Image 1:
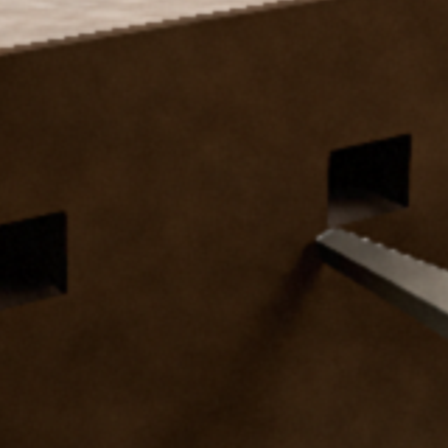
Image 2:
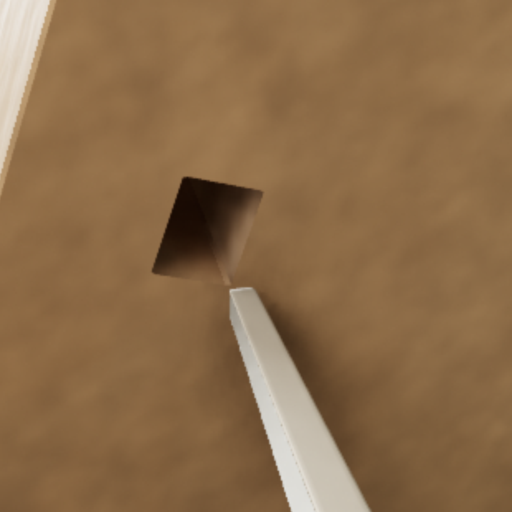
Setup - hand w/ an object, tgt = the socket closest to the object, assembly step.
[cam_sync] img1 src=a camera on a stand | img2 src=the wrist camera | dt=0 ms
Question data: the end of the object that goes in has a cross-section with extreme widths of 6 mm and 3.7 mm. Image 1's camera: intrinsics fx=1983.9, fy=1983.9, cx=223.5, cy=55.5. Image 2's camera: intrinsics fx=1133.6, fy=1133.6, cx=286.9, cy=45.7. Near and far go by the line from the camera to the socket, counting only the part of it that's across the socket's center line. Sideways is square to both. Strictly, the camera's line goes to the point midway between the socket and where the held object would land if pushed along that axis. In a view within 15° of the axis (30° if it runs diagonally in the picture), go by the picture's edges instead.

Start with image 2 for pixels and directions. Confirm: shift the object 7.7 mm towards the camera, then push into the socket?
No. Roll the object 17 degrees clockwise, as seen from its tail end. Then make that move, and guide it straight in.
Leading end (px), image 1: [324, 242]
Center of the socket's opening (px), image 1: [369, 180]
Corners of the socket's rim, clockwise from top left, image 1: [329, 151], [411, 132], [408, 207], [327, 228]
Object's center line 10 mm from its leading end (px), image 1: [391, 275]
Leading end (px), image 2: [240, 297]
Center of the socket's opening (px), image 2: [207, 232]
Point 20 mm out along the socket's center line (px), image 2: [258, 364]
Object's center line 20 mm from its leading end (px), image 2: [297, 436]
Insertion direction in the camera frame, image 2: [-0.26, -0.35, 0.90]
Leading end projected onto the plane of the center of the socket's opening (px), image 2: [239, 294]
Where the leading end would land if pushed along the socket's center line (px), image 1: [320, 240]
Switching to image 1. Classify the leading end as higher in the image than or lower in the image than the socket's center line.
Lower
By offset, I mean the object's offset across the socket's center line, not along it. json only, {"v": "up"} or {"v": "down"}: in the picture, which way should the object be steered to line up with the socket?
{"v": "up"}
